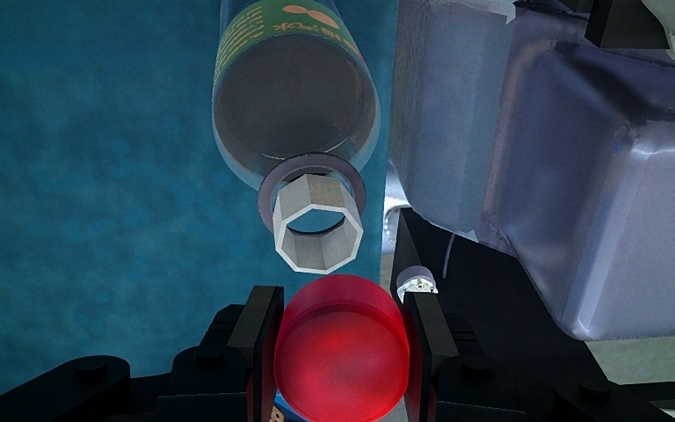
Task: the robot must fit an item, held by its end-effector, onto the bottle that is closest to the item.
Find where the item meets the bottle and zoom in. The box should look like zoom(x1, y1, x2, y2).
zoom(200, 112, 510, 422)
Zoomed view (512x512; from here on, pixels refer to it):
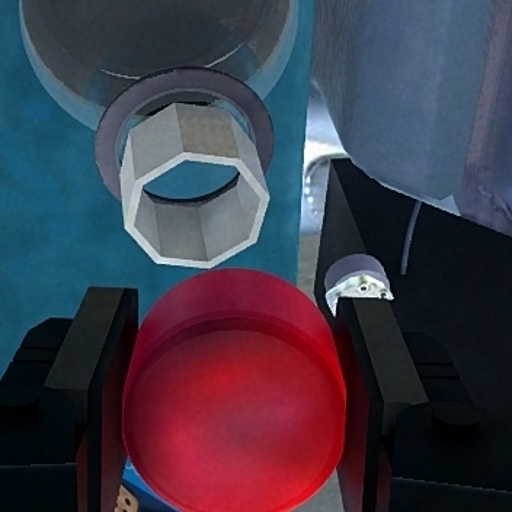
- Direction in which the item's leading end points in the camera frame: [0.01, -0.22, 0.98]

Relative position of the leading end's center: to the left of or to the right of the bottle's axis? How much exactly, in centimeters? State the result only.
Right, 0.1 cm

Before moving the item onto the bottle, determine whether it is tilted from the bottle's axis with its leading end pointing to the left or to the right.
Right

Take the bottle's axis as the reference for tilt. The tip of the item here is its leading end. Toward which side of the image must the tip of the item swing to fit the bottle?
Left

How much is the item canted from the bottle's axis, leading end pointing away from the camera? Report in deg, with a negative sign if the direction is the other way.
22
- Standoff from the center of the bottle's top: 3.1 cm

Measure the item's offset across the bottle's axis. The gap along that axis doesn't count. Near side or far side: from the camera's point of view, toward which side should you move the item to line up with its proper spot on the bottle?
Near side

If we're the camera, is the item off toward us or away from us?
away from us
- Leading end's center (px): [234, 365]
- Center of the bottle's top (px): [197, 212]
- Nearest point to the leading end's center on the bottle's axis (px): [221, 340]
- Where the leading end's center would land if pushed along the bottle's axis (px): [209, 236]
